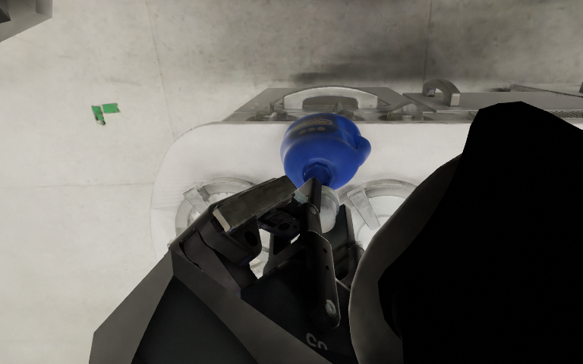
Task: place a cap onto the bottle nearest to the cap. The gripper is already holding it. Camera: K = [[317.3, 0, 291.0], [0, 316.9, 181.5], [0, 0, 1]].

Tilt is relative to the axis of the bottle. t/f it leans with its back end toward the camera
false
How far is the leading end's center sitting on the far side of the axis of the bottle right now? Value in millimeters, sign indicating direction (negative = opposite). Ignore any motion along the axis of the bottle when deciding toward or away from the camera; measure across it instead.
+11.8
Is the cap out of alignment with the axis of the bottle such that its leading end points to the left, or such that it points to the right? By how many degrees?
1 degree right
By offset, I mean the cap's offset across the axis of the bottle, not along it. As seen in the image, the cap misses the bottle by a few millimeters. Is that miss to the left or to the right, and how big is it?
To the right, 2.0 mm
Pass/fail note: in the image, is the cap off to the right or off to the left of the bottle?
Off to the right
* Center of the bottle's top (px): (317, 178)
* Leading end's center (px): (320, 200)
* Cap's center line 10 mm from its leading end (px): (320, 208)
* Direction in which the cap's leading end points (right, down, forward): [0.10, -0.50, 0.86]
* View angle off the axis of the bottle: 22 degrees
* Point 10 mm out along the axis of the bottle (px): (317, 183)
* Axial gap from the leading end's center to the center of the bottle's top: 10.7 mm
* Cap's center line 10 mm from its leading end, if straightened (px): (320, 207)
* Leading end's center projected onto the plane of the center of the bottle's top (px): (320, 193)
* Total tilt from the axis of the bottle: 8 degrees
